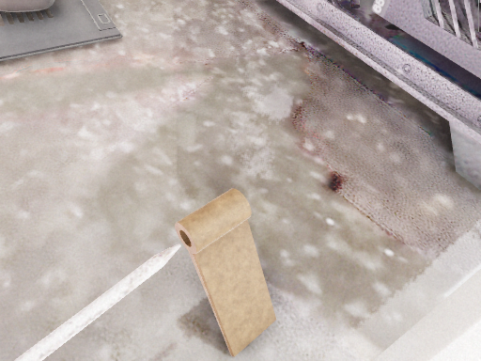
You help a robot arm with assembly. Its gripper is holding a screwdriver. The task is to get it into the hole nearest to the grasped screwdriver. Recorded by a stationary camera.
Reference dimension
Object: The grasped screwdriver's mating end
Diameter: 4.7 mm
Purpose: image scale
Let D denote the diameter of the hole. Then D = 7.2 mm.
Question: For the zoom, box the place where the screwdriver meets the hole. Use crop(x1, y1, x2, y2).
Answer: crop(90, 180, 220, 310)
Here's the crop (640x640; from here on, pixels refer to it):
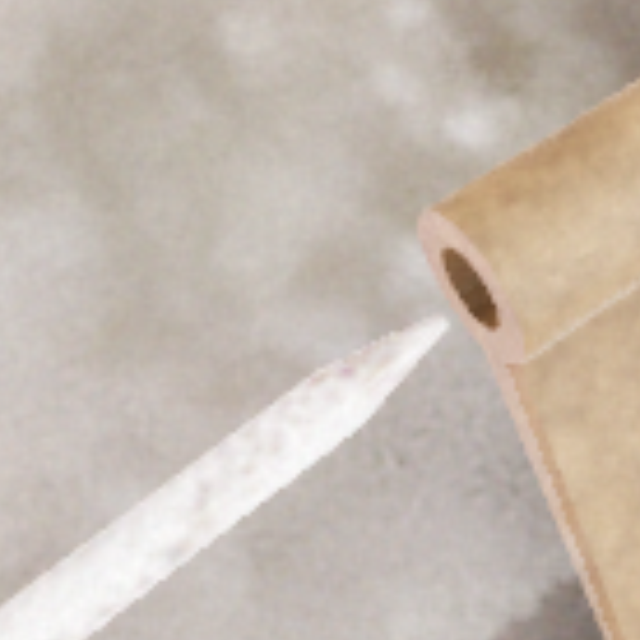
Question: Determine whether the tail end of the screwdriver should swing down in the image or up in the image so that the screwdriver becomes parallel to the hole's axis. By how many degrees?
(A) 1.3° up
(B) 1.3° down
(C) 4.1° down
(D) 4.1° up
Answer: D
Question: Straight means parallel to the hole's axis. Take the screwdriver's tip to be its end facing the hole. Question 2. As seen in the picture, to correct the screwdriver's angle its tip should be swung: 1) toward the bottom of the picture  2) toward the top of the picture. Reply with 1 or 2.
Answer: 1
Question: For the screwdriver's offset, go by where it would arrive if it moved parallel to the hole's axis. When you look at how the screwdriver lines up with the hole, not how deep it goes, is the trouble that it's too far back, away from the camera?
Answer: No
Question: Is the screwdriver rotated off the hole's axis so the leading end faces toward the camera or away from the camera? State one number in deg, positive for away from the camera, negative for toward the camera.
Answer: -1.5
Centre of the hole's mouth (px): (470, 288)
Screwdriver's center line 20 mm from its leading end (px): (203, 499)
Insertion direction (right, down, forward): [0.75, -0.46, 0.48]
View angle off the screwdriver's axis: 75.6°
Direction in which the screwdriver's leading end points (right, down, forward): [0.72, -0.52, 0.45]
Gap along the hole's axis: 4.5 mm
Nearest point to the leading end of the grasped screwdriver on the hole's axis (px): (420, 320)
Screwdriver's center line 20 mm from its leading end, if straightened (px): (192, 480)
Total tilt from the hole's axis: 4.4°
